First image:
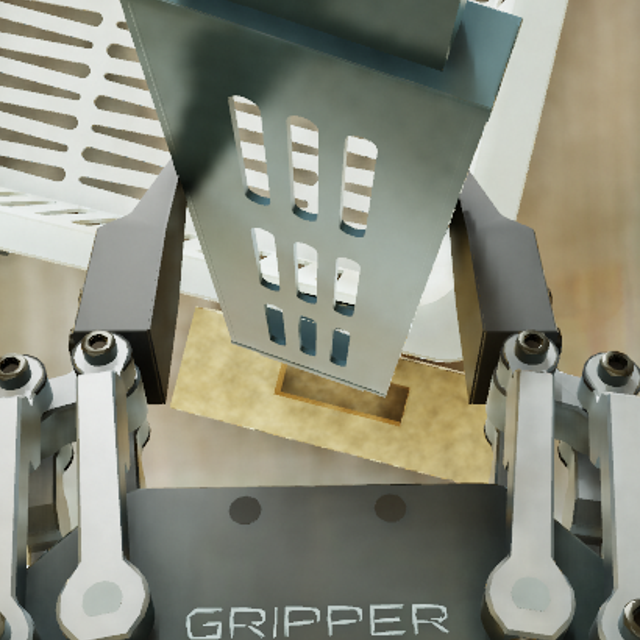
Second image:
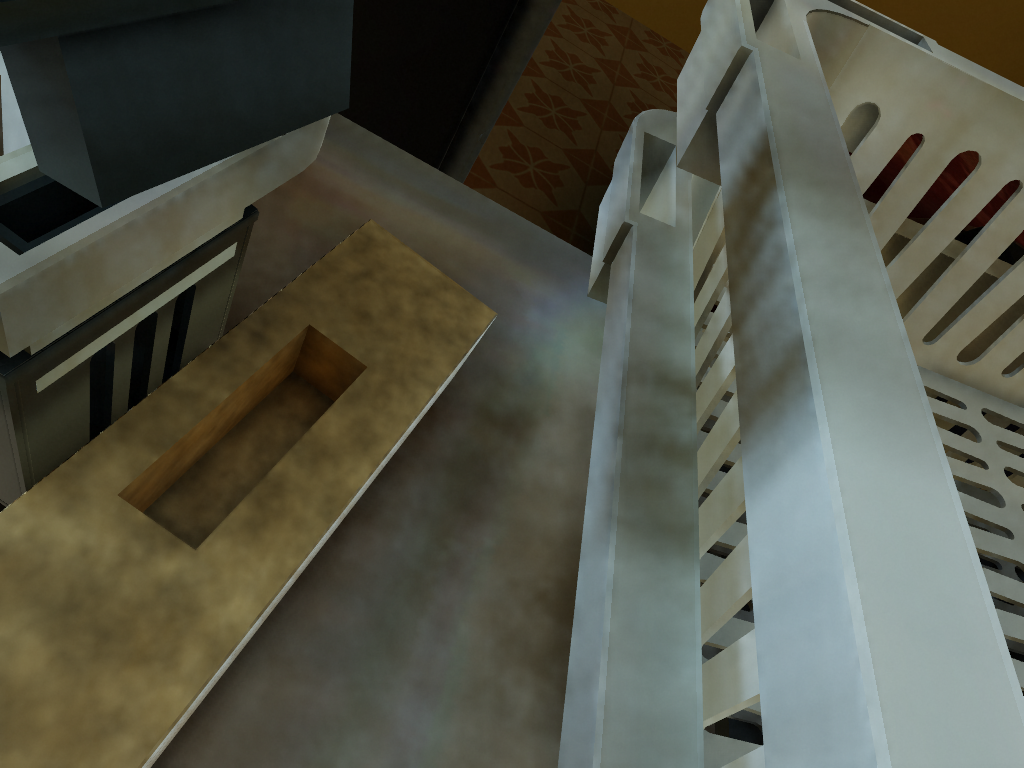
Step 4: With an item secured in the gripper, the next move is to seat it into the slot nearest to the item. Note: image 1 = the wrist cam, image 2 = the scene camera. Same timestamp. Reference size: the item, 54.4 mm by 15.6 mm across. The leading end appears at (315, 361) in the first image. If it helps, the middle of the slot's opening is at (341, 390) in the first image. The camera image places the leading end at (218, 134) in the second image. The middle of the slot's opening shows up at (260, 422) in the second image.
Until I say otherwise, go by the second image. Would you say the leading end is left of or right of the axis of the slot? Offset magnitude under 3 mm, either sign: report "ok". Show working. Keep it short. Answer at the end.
Leading end at (218, 134), slot at (260, 422)
Gap along the axis ≈ 69.2 mm
Pushed straight in, it lands at (183, 409)
Its miss has a component of 77.9 px left
Scale that way ≈ 5.28 px/mm
Offset = 77.9 / 5.28 = 14.8 mm
=> Left

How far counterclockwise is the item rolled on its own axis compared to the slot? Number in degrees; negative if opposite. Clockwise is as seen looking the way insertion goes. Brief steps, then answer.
Across its leading end, its midline runs from (70, 189) to (323, 95)
Matched to the slot, that would run from (82, 196) to (314, 91)
So it's rolled about 5° clockwise
=> -5

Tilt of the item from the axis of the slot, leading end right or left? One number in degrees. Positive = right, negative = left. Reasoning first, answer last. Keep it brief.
Leading end at (218, 134)
10 mm back along its center line: (209, 49)
If it were straight, that would be at (227, 62)
The difference has a component of 22.1 px left
At about 10.3 px/mm, that's 22.1 / 10.3 = 2.1 mm
Its rear end leans asin(2.1 / 10) = 12° that way, so its leading end points right
=> 12

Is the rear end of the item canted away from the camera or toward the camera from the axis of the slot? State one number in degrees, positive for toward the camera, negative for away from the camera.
-10

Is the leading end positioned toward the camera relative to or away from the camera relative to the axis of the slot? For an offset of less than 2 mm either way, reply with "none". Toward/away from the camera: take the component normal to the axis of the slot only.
none

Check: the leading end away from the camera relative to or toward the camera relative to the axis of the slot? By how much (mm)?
Toward, 0.1 mm
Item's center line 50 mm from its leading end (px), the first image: (316, 323)
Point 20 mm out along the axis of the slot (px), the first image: (338, 393)
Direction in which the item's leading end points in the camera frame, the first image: [-0.05, 0.29, 0.96]
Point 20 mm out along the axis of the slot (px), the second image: (276, 371)
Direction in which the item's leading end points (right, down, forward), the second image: [-0.22, 0.68, 0.70]
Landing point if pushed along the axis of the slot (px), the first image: (331, 357)

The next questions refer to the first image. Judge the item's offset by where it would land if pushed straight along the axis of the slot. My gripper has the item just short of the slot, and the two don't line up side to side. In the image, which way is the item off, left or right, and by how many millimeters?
Left, 4.3 mm

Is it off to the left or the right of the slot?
left

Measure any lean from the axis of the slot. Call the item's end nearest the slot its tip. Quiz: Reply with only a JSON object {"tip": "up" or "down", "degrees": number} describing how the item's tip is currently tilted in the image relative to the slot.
{"tip": "down", "degrees": 15}
